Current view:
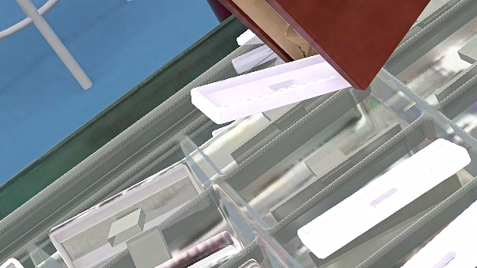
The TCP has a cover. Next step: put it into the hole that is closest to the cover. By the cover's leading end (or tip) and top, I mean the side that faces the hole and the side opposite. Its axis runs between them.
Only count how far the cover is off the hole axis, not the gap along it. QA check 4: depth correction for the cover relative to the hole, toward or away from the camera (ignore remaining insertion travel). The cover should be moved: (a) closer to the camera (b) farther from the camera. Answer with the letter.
b

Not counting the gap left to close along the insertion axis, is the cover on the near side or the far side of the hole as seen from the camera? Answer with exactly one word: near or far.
near

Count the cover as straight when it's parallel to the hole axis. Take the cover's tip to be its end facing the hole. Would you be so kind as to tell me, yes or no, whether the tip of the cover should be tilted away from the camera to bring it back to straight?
Yes

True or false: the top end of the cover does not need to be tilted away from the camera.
True

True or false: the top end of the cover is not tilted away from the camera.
False

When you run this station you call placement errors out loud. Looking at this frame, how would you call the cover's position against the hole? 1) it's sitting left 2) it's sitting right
1

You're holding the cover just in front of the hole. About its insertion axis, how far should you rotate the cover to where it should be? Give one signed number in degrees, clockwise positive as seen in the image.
+4°

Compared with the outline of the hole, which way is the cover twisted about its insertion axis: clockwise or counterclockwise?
It's twisted counterclockwise.

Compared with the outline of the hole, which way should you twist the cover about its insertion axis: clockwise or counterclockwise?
Twist it clockwise.

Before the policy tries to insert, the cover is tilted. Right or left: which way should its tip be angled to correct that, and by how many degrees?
Right, 24 degrees
